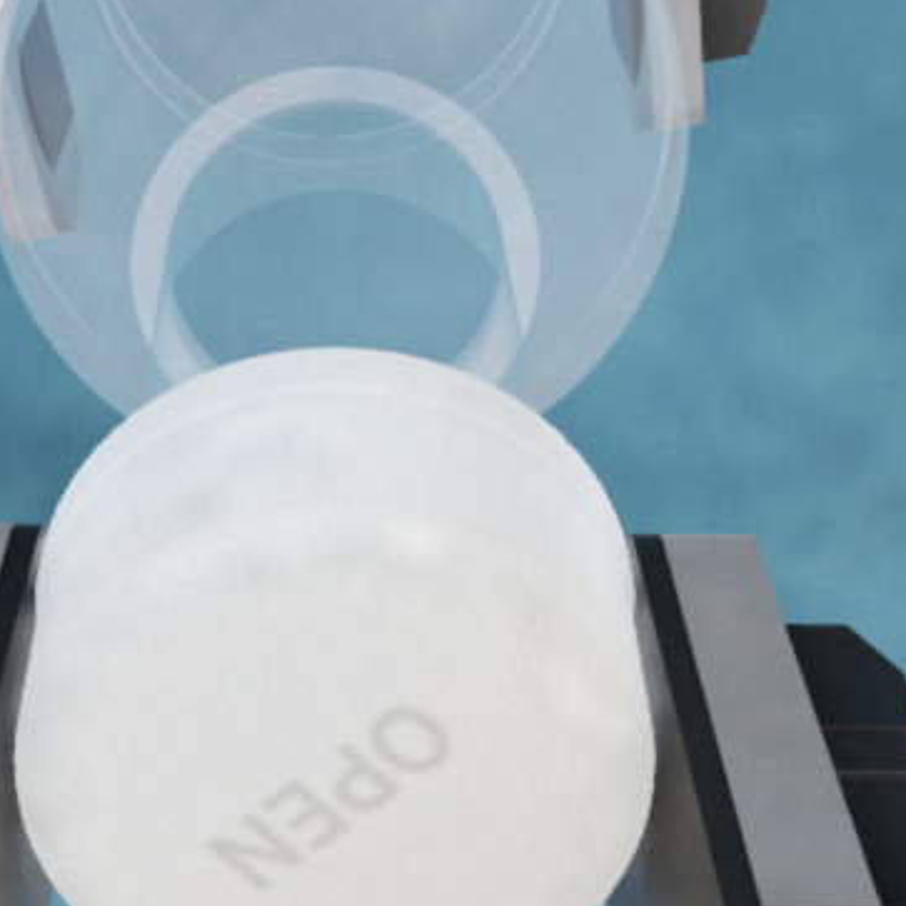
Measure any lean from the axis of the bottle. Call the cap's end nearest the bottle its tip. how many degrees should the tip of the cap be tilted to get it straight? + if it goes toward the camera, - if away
-7°
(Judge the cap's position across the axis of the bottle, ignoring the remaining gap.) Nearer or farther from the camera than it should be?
farther
